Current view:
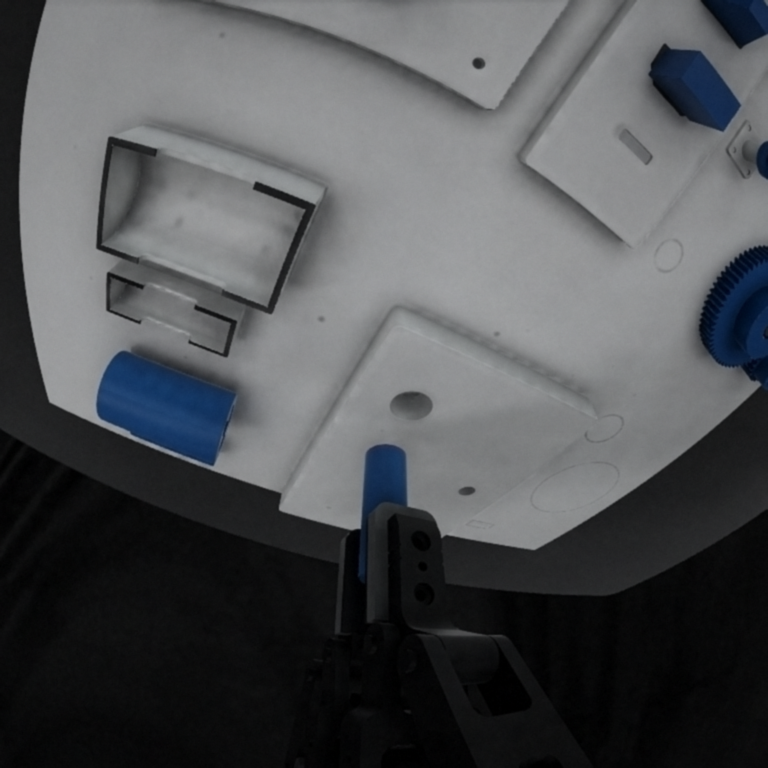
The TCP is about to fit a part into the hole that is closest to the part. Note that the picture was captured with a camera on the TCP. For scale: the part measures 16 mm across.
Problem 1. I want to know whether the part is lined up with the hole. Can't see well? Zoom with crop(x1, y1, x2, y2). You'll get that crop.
crop(280, 340, 450, 510)
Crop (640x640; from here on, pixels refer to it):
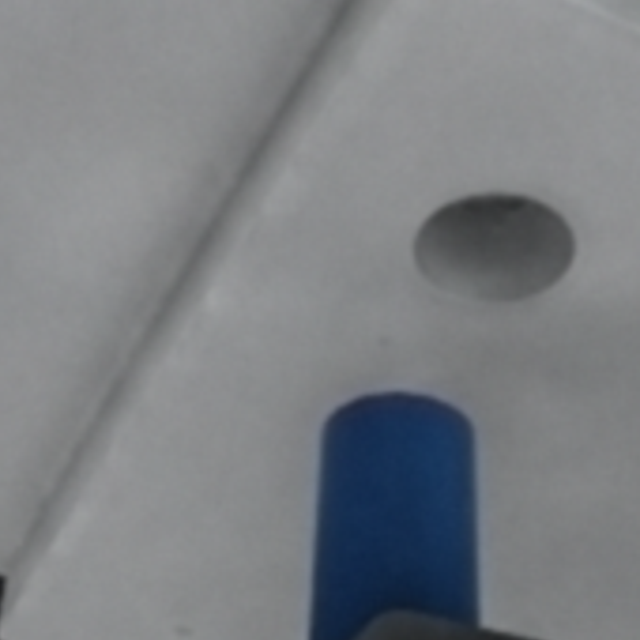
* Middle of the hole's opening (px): [494, 251]
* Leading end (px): [398, 436]
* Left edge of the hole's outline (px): [413, 252]
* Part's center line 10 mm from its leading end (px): [396, 518]
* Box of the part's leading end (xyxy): [320, 389, 475, 480]
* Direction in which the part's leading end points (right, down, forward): [0.02, -0.68, 0.73]
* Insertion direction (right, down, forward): [0.02, -0.69, 0.72]
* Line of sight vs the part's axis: 53.9°
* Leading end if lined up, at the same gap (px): [498, 378]
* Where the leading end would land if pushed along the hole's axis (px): [401, 312]
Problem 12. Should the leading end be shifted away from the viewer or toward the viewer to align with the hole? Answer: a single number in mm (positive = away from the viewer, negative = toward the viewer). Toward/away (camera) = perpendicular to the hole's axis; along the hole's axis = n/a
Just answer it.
-9.7
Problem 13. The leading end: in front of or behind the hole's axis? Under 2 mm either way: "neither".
Behind
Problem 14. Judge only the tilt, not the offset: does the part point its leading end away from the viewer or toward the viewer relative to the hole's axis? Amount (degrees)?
0.4° away
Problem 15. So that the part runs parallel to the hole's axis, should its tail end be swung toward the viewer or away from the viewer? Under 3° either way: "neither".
neither
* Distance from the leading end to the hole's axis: 13.9 mm
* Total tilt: 0.6°
